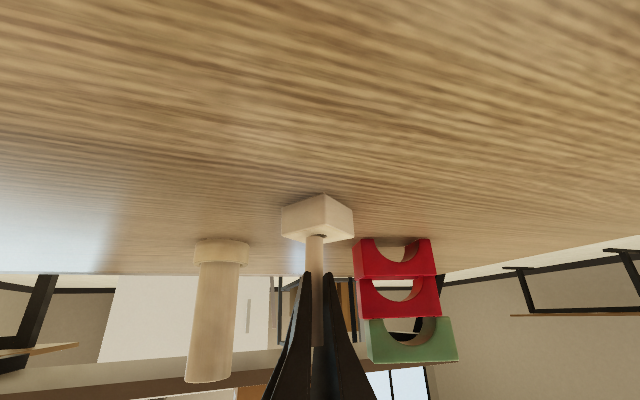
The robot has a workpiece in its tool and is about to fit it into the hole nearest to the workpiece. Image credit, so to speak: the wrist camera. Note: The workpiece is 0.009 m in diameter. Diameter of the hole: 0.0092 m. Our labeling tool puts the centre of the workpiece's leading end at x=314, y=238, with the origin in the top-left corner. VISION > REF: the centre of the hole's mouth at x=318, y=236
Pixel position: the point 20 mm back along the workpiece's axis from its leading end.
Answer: x=314, y=278
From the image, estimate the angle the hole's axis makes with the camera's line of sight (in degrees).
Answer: 75
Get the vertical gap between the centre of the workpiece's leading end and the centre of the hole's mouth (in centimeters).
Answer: 0.21
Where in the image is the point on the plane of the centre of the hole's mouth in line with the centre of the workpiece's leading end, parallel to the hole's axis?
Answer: x=314, y=234
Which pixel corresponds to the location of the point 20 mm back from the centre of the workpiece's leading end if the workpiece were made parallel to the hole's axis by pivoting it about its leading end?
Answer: x=315, y=278
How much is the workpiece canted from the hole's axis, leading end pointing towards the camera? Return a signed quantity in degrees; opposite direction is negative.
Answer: 0
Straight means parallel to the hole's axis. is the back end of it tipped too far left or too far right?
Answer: left
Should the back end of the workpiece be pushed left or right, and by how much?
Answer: Right, 2°
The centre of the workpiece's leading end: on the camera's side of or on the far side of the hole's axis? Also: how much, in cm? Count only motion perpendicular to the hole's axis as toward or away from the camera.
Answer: 0.59 cm to the camera's side
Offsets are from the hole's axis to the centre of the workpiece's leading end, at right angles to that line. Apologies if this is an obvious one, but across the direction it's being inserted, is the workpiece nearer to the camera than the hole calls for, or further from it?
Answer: nearer
